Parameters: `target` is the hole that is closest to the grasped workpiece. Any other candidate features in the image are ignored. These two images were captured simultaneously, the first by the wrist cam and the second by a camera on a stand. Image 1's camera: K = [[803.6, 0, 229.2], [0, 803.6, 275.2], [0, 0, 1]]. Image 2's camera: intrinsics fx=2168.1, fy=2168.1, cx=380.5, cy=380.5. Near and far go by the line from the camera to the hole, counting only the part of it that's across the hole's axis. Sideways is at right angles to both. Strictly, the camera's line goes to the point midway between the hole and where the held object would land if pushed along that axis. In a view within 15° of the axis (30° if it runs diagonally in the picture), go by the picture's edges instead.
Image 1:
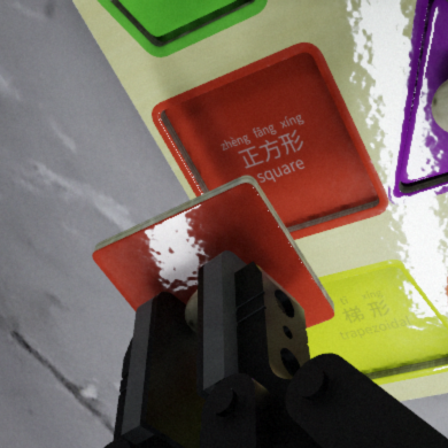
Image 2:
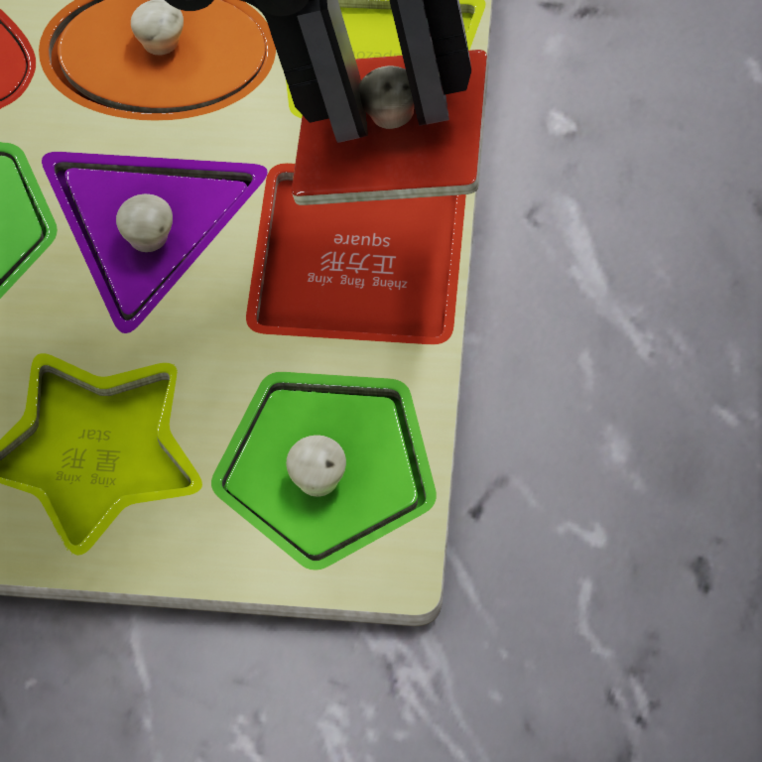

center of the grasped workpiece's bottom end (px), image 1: (216, 277)
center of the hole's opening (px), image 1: (268, 159)
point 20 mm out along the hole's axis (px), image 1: (248, 198)
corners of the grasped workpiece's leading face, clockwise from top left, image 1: (90, 245), (250, 171), (337, 307), (187, 364)
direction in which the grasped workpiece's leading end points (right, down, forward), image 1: [0.07, -0.61, 0.79]
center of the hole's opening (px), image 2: (358, 251)
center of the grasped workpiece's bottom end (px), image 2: (393, 131)
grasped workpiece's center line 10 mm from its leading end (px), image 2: (384, 100)
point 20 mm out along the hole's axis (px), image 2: (354, 204)
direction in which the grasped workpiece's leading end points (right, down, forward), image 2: [0.19, 0.60, 0.78]
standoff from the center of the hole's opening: 36.6 mm
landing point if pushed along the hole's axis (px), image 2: (397, 222)
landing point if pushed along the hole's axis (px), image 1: (255, 197)

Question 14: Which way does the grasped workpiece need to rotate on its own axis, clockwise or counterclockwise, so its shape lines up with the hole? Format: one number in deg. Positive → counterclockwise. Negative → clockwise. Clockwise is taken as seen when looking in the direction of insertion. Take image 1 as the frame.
-1

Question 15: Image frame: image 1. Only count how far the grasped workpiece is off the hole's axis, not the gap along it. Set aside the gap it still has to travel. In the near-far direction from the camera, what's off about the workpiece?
It's too far from the camera.

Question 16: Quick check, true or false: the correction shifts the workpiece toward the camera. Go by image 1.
True

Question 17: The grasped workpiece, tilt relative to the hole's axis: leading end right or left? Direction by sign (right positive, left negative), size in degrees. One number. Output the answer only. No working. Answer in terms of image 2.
9

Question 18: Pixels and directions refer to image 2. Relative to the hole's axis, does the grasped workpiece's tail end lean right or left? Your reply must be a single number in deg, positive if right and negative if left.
-9
